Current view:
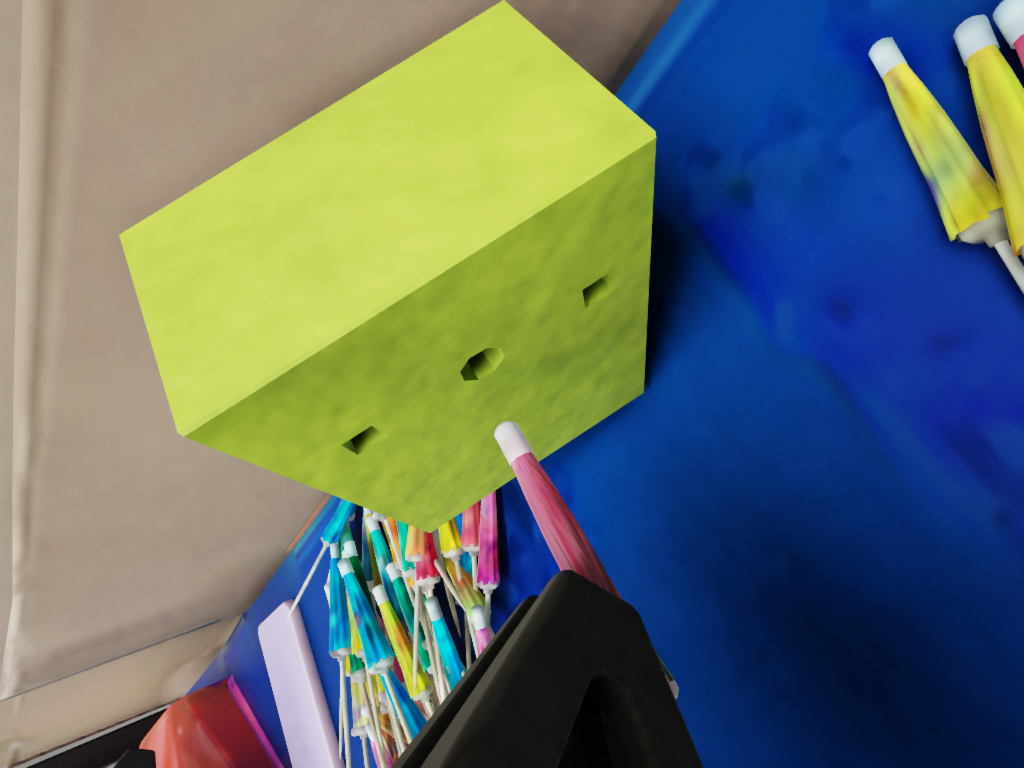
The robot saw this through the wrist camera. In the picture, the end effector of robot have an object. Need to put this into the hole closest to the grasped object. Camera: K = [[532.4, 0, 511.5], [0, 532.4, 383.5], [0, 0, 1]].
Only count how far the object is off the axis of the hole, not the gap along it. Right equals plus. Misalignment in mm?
-3.0 mm
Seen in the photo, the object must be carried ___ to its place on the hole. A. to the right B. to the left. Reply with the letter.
A
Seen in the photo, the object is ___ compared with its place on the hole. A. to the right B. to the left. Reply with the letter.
B
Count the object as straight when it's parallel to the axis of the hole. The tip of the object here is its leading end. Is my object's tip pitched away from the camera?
Yes.
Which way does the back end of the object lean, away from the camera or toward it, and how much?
Toward the camera, 3 degrees.
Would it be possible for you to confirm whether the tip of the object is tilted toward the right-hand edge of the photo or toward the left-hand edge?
It is tilted toward the right-hand edge.
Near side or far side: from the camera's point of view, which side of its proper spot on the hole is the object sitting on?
Far side
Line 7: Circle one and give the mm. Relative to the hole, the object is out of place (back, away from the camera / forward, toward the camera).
Back, away from the camera, 7.0 mm
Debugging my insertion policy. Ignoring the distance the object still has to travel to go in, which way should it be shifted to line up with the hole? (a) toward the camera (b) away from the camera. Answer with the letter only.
a
